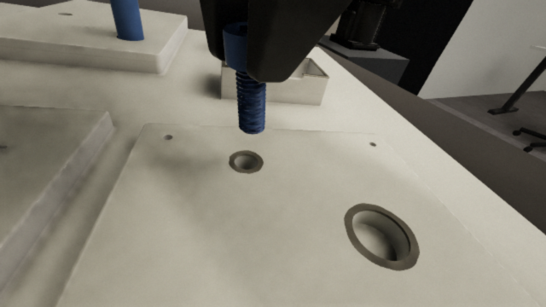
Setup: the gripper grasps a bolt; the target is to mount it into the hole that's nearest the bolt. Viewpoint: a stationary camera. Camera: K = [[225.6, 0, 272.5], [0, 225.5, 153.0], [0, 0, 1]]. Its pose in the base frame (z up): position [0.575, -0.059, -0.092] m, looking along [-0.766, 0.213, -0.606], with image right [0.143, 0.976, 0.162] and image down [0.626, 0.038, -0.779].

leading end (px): (252, 127)
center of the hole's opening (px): (246, 161)
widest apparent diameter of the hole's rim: 24 px
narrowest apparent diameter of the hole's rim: 16 px
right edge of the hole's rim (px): (258, 162)
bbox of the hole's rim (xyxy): [234, 153, 258, 169]
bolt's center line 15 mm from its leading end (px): (251, 82)
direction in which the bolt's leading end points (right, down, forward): [-0.05, 0.73, 0.68]
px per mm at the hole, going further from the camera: 1.8
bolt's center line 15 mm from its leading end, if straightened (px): (257, 81)
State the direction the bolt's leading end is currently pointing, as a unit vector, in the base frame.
[-0.07, 0.12, -0.99]
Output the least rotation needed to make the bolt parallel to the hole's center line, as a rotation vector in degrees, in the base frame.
[-7, -4, 0]
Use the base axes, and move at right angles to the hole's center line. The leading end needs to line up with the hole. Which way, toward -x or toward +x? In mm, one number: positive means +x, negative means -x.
-1.6
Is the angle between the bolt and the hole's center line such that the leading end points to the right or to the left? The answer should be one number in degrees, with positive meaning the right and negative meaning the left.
+6.5
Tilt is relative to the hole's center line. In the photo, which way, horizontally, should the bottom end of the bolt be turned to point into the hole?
Left
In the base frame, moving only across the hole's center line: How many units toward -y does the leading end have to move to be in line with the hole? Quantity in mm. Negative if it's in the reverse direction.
+0.3
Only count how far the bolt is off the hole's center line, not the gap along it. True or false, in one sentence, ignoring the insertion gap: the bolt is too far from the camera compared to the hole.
False, it is not too far from the camera.
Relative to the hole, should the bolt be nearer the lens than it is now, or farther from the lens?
Farther
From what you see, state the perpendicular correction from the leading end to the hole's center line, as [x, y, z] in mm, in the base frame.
[-1.6, -0.3, 0.0]
